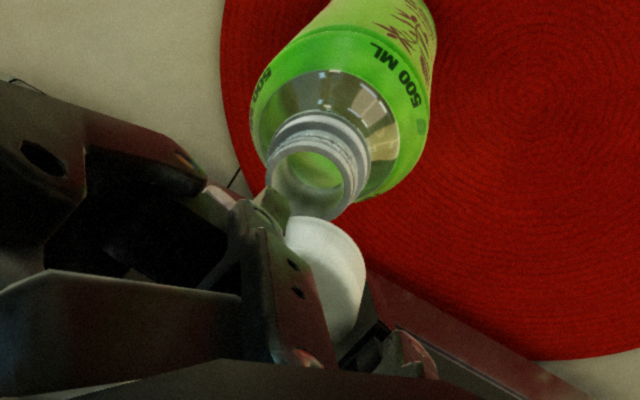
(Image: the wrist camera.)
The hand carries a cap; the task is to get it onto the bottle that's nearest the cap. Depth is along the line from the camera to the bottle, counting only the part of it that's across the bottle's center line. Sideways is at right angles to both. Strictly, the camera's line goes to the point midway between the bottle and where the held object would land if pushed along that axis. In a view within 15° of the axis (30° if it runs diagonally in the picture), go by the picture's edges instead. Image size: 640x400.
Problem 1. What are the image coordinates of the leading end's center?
(307, 267)

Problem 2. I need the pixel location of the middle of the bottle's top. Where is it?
(307, 186)

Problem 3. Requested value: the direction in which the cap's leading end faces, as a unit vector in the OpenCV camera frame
[0.17, -0.42, 0.89]

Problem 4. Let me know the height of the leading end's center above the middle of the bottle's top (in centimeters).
2.8 cm

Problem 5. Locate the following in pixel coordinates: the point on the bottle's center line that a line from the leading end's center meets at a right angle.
(285, 232)

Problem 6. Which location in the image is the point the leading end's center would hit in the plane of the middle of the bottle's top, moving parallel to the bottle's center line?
(326, 216)

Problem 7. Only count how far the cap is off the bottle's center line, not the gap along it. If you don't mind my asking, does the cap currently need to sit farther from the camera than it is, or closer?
closer

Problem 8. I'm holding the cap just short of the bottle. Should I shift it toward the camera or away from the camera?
I should shift it toward the camera.

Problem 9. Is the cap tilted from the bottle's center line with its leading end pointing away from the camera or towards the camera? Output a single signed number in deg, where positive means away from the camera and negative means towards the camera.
1

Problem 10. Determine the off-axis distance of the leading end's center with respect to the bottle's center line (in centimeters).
1.1 cm
